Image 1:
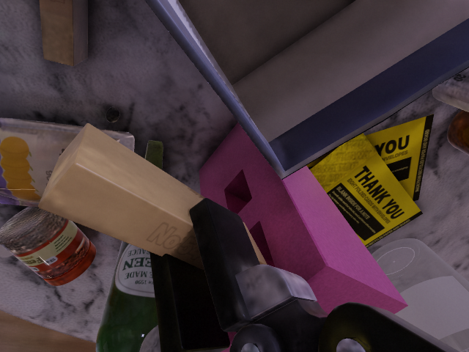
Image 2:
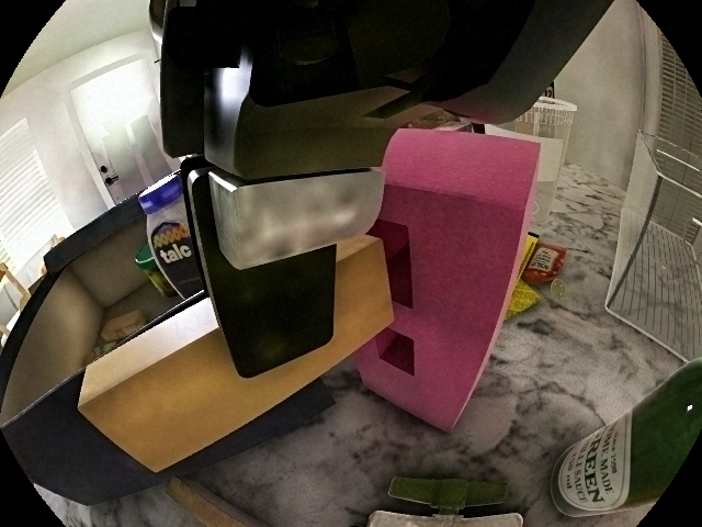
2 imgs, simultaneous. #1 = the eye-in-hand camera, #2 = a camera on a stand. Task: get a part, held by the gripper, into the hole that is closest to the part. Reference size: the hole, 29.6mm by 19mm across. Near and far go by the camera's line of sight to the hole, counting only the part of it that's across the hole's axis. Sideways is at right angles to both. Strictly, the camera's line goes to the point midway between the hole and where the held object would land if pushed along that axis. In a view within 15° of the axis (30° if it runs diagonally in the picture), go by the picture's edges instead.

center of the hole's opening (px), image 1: (253, 257)
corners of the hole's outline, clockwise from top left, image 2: (346, 211), (408, 226), (413, 309), (364, 288)
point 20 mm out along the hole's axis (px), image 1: (216, 241)
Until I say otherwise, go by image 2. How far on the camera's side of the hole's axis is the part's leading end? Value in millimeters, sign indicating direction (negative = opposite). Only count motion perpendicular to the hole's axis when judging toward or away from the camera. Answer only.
0.0
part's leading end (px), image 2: (370, 275)
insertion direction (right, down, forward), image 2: [0.62, -0.58, 0.53]
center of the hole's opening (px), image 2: (382, 263)
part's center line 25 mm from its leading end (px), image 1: (202, 231)
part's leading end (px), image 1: (243, 253)
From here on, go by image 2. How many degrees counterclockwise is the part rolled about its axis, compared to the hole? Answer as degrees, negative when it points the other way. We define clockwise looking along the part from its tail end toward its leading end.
+8
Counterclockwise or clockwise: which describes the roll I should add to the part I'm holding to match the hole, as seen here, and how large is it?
Clockwise, 8°.
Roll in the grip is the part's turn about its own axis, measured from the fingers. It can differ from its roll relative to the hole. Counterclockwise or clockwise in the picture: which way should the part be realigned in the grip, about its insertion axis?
clockwise
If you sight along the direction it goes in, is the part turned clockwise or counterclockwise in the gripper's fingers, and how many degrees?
Counterclockwise, 9 degrees
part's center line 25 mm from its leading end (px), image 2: (292, 323)
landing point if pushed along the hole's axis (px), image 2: (382, 263)
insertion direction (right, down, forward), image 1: [0.77, 0.45, 0.44]
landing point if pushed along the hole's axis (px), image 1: (253, 257)
